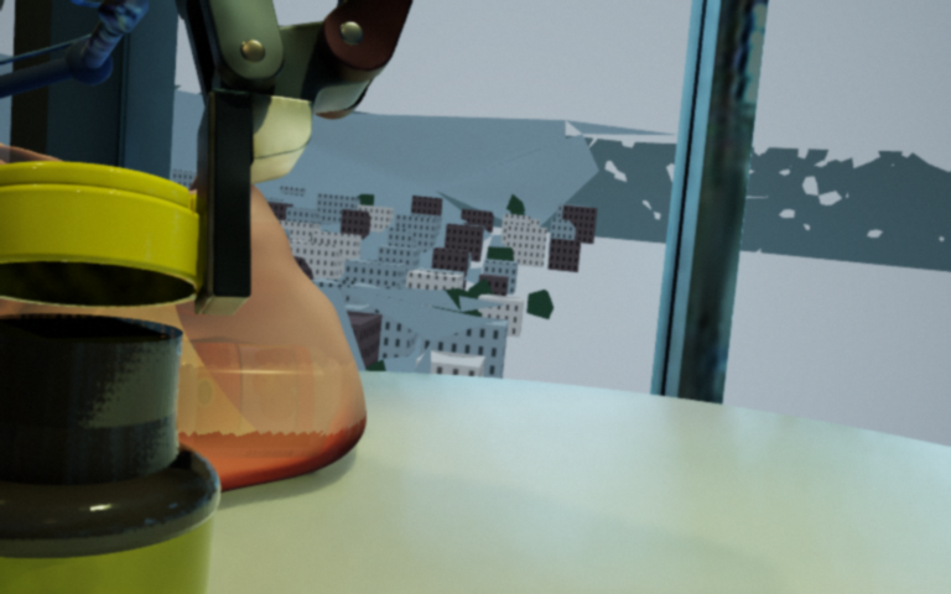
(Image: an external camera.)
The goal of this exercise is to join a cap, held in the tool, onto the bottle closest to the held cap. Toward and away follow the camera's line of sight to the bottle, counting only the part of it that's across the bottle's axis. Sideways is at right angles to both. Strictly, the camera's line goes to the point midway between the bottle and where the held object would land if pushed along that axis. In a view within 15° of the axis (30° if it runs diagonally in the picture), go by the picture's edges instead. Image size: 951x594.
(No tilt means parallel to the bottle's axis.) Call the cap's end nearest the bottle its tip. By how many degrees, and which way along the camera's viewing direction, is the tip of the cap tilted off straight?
18° toward the camera

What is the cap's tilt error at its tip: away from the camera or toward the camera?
The tip is off by 18° toward the camera.
